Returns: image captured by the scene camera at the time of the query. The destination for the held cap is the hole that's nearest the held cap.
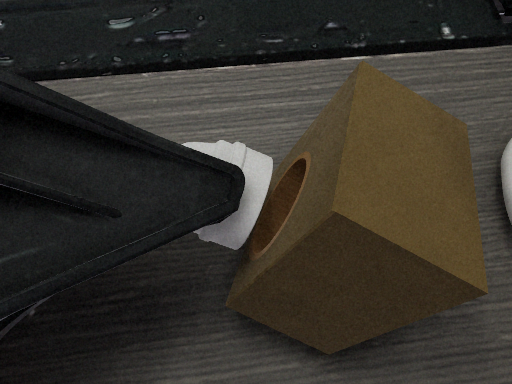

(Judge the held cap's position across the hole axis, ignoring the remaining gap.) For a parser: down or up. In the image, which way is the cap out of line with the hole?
down
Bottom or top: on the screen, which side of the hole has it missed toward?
bottom
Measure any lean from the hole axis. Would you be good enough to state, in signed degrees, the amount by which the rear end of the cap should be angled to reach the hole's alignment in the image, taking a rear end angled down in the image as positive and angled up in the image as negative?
-6°
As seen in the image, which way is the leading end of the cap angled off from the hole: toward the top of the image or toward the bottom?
top
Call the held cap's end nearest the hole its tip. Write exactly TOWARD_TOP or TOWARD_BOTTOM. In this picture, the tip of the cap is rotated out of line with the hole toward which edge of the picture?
TOWARD_TOP
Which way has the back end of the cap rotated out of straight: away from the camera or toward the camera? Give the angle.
Toward the camera, 2°
